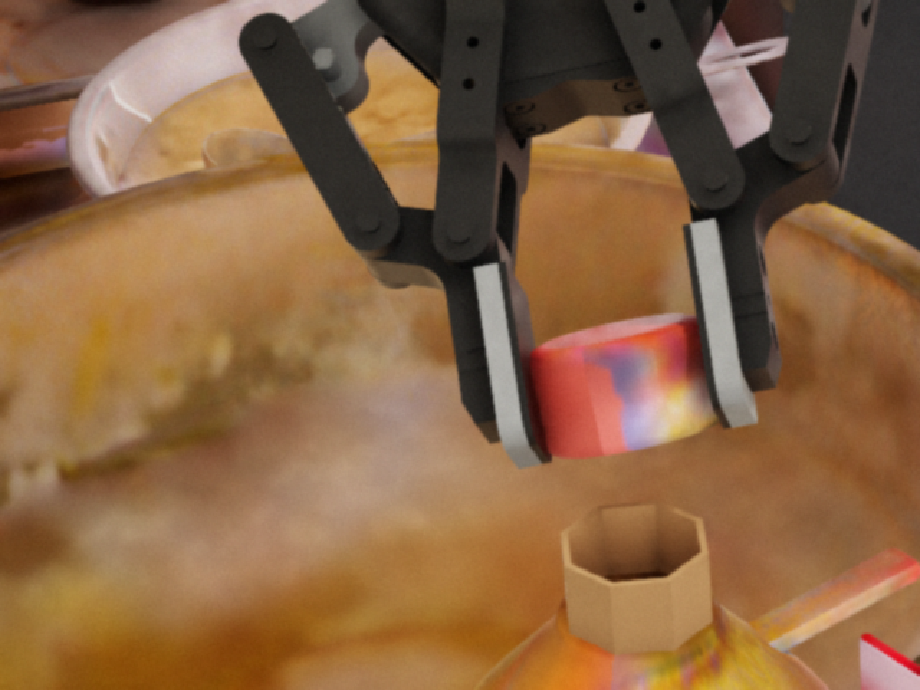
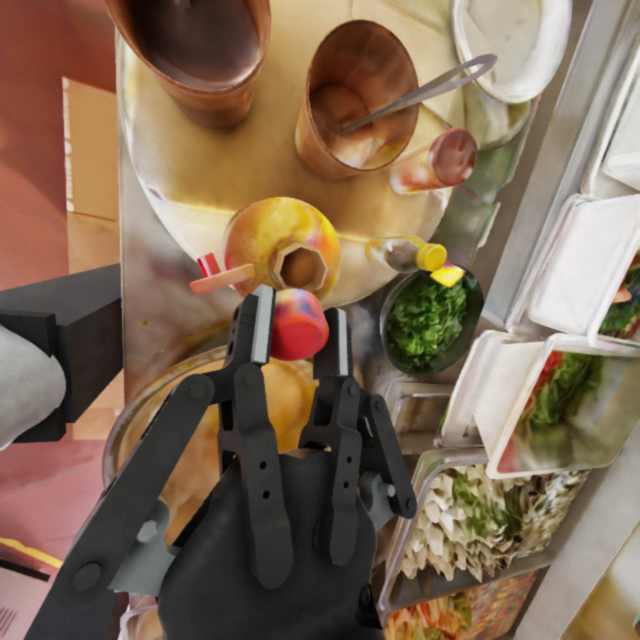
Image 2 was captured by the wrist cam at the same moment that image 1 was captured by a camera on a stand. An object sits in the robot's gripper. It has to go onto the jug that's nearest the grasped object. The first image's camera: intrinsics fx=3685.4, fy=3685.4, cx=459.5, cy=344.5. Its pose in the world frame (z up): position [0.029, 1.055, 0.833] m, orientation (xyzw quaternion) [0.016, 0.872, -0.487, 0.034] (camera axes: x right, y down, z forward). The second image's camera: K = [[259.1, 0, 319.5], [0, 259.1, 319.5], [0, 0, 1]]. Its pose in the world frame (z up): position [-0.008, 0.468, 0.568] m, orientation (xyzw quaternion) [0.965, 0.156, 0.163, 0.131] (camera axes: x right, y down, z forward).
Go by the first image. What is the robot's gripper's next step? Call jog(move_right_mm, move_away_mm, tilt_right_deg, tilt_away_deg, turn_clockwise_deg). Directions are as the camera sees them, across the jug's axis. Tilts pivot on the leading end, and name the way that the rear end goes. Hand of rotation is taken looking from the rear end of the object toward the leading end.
jog(-1.9, -23.9, 9, -25, 0)
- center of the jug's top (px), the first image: x=633, y=542
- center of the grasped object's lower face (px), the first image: x=636, y=437
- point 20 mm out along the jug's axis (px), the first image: x=628, y=457
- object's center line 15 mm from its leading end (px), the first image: x=620, y=364
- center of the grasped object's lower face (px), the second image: x=289, y=312
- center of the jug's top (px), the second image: x=303, y=271
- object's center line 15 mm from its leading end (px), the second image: x=294, y=332
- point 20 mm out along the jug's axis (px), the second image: x=311, y=276
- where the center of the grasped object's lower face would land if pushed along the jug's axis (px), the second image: x=287, y=308
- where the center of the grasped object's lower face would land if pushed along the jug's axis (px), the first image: x=638, y=474
